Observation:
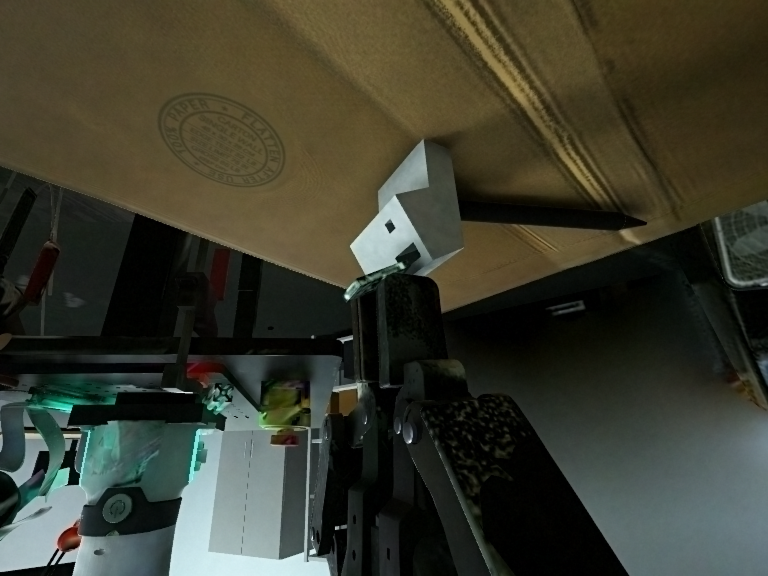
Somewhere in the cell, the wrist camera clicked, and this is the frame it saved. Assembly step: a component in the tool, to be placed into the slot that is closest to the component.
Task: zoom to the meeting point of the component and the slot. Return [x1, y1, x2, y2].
[320, 200, 460, 340]
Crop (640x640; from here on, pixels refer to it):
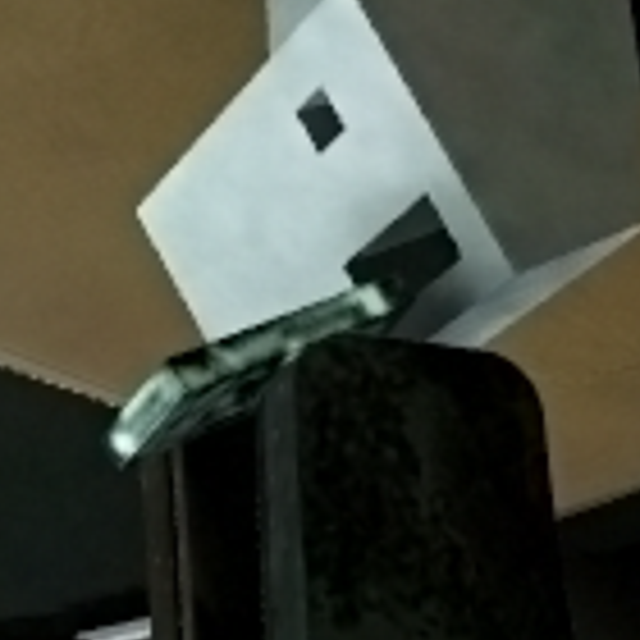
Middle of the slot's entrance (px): [400, 261]
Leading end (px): [386, 319]
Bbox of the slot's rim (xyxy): [342, 192, 463, 326]
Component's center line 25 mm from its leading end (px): [131, 421]
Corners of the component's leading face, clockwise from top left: [398, 271], [419, 300], [375, 366], [355, 337]
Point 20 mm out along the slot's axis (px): [220, 329]
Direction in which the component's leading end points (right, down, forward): [0.78, -0.33, 0.53]
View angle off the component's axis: 54 degrees
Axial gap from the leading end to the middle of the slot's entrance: 4.1 mm
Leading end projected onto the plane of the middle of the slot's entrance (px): [420, 306]
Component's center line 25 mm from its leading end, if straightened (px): [149, 415]
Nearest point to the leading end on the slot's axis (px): [366, 274]
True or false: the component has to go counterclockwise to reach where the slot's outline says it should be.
False.
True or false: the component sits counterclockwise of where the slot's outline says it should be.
True.
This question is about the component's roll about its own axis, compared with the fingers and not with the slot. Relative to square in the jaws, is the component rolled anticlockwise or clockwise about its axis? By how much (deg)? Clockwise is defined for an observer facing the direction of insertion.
Anticlockwise, 11 degrees
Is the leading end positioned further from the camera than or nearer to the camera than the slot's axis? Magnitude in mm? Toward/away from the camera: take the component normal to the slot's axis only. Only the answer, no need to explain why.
Nearer, 0.3 mm
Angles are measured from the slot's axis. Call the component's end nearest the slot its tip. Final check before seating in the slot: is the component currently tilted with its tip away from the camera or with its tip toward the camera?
It is tilted with its tip 6° toward the camera.
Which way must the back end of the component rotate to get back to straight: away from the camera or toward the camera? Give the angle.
Toward the camera, 6°
